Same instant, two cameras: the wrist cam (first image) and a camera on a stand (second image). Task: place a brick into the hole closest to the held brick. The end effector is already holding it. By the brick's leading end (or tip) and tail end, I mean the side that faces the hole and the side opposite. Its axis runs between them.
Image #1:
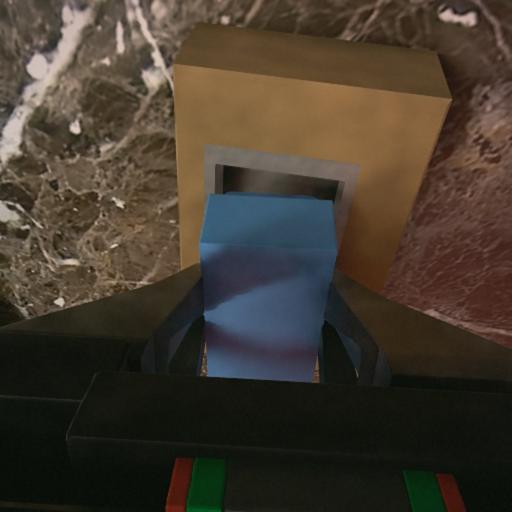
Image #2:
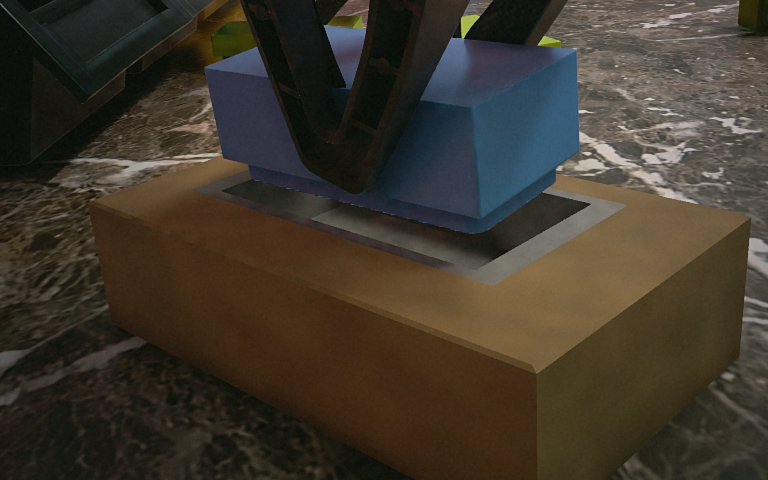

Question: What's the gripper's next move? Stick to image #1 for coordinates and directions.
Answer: Tilt the brick's tail end 4° left, pivoting on its leading end. Twist it 3° clockwise, as seen from its tail end. Then slide it straight in.
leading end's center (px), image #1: (266,271)
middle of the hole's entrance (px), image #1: (268,262)
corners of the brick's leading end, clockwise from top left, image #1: (220,189), (321,195), (301,333), (224,328)
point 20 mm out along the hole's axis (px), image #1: (260,312)
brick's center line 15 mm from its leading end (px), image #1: (264,309)
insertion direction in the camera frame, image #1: [0.13, -0.68, 0.72]
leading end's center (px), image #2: (395,178)
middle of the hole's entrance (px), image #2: (395,197)
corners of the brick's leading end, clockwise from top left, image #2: (243,178), (332,134), (563,178), (479,237)
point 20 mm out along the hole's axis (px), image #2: (388,96)
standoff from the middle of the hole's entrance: 4 mm
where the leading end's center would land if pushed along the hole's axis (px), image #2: (396,196)
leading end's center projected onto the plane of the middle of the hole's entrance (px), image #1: (267,262)

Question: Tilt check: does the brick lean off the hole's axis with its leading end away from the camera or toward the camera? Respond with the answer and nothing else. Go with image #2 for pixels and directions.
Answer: away

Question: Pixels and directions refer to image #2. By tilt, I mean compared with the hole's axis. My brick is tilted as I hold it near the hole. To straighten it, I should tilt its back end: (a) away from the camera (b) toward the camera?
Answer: a
